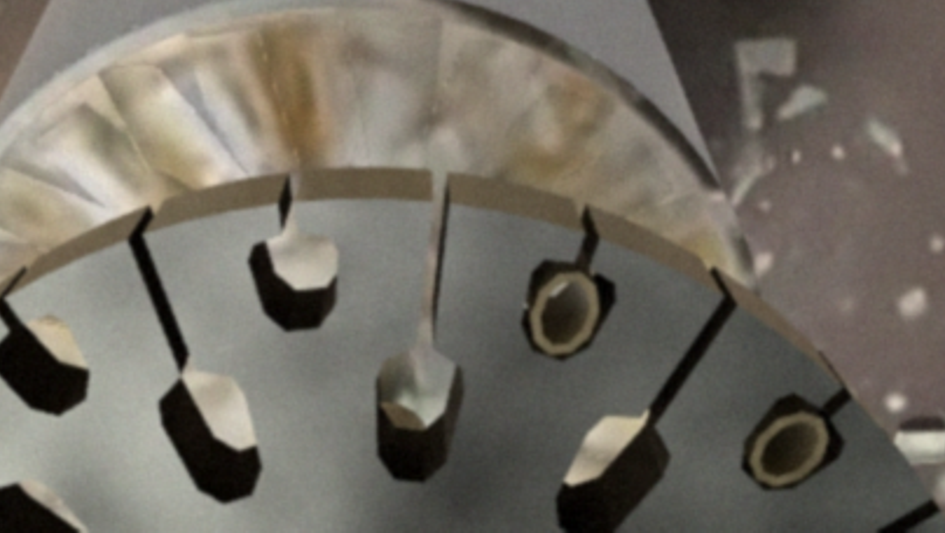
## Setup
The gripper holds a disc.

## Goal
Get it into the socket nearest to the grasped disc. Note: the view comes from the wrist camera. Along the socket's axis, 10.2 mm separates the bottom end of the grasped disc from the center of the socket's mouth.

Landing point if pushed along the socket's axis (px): [386, 401]
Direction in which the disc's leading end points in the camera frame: [0.00, -0.15, 0.99]
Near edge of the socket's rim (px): [342, 304]
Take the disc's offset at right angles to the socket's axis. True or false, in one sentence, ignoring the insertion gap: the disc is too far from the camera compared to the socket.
True, it is too far from the camera.
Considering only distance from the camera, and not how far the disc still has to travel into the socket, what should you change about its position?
Move it closer to the camera
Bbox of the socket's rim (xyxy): [261, 305, 421, 437]
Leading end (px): [387, 442]
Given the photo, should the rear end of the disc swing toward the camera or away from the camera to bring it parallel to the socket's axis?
Away
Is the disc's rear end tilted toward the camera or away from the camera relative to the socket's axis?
Toward
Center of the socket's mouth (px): [341, 372]
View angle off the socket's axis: 36°
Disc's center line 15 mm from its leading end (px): [385, 486]
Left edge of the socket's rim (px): [260, 371]
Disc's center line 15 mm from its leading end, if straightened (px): [387, 510]
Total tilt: 15°
